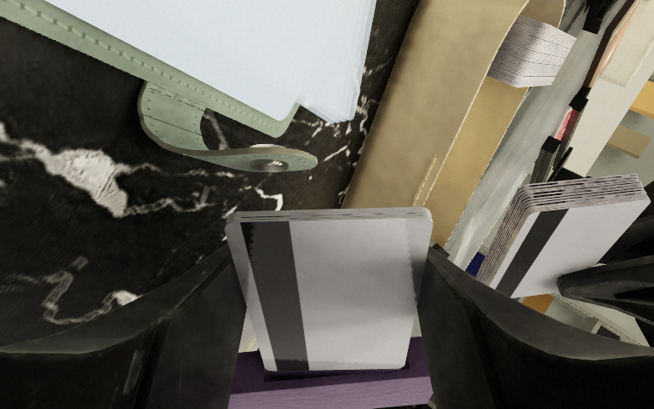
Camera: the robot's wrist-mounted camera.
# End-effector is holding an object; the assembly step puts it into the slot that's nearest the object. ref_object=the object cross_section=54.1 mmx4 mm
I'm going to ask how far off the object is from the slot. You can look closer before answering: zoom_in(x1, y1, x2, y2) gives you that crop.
zoom_in(240, 169, 480, 409)
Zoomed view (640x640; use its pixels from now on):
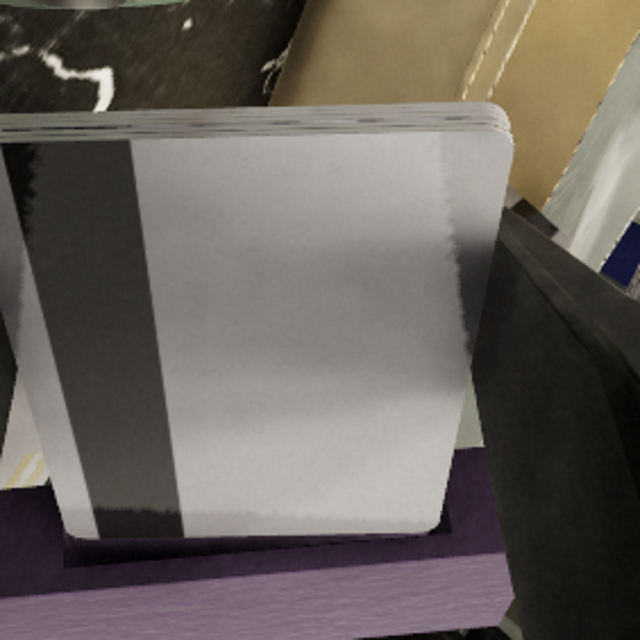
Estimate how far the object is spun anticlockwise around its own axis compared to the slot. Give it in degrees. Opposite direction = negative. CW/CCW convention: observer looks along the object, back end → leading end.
-4
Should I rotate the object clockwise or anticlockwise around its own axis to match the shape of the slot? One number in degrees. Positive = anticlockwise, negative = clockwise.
+4
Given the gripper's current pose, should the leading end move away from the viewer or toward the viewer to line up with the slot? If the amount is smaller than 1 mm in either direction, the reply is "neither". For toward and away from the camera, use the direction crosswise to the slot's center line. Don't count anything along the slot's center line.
neither
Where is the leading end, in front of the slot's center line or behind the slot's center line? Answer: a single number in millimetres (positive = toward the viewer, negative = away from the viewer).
0
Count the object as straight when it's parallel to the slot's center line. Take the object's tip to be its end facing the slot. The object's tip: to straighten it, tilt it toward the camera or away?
Away, by 7°.
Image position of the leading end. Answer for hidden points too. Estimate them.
(252, 523)
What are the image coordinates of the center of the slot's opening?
(256, 525)
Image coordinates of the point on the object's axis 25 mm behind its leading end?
(248, 438)
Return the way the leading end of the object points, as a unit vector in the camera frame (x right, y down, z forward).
[0.03, 0.71, 0.71]
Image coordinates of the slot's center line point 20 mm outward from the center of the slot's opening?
(254, 478)
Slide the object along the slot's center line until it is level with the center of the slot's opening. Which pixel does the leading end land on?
(252, 526)
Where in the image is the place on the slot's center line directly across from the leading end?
(256, 522)
